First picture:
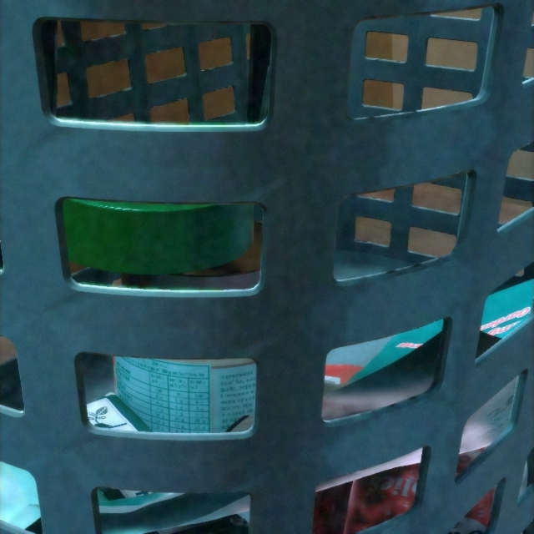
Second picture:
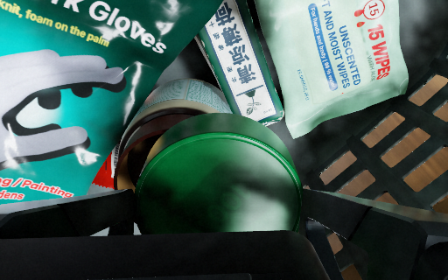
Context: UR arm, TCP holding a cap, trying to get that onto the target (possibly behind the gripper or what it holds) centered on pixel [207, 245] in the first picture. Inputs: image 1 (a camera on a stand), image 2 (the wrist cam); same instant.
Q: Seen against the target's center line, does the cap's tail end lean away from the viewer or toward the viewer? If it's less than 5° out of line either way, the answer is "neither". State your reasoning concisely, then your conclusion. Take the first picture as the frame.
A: Leading end at [151, 236]
10 mm back along its center line: [151, 207]
If it were straight, that would be at [151, 207]
The difference has a component of 0.1 px toward the viewer
At about 0.95 px/mm, that's 0.1 / 0.95 = 0.1 mm
Its tail end leans asin(0.1 / 10) = 1° that way, so its leading end points away from the viewer
=> neither
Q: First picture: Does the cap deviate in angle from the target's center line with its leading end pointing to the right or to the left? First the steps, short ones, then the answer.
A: Leading end at [151, 236]
10 mm back along its center line: [151, 207]
If it were straight, that would be at [151, 207]
The difference has a component of 0.9 px to the right
At about 3.07 px/mm, that's 0.9 / 3.07 = 0.3 mm
Its tail end leans asin(0.3 / 10) = 2° that way, so its leading end points to the left
=> Left
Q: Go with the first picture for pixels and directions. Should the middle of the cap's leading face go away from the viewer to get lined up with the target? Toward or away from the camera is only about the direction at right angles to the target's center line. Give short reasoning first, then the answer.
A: The first picture: leading end at [151, 236], target at [207, 245]
The second picture: leading end at [219, 184], target at [178, 187]
Let g be the gap along the axis, d the offset away from the first picture's camera, and s the offset to the right in the first picture
s ≈ -18.6 mm
In the first picture it looks 3.0 mm out along the axis: 0.94 g + 0.34 d + 0.01 s = 3.0
In the second picture it looks -3.9 mm out along the axis: 0.54 g + 0.83 d + 0.11 s = -3.9
Solving: g = 5.5 mm, d = -5.8 mm
=> Yes
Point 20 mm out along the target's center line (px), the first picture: [207, 188]
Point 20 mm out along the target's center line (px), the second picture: [173, 214]
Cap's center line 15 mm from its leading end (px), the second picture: [219, 203]
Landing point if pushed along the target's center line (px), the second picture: [219, 178]
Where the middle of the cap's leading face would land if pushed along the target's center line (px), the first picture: [152, 252]
